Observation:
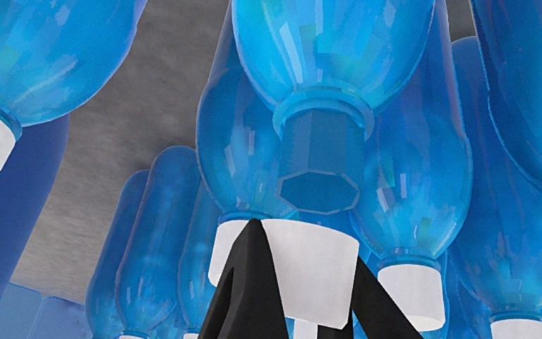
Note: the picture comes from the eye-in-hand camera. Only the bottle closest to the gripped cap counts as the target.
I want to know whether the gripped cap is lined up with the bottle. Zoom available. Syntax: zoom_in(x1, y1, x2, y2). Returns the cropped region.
zoom_in(190, 99, 430, 339)
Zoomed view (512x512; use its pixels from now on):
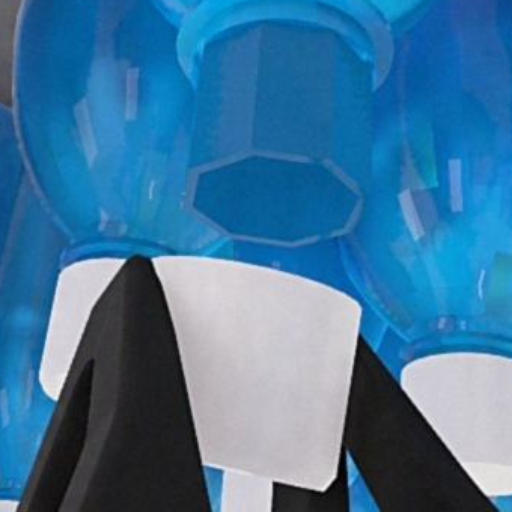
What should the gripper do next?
Tilt the gripped cap's back end 7° right and 13° toward the camera, pivoting on its leading end. Shift the gripped cap 2.3 mm right and 13.1 mm toward the camera. Then guide it straight on.
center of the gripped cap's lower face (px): [250, 289]
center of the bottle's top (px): [273, 202]
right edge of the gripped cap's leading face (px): [360, 311]
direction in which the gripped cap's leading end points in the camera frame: [0.22, -0.92, 0.32]
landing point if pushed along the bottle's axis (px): [253, 246]
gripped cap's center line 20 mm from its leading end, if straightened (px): [239, 431]
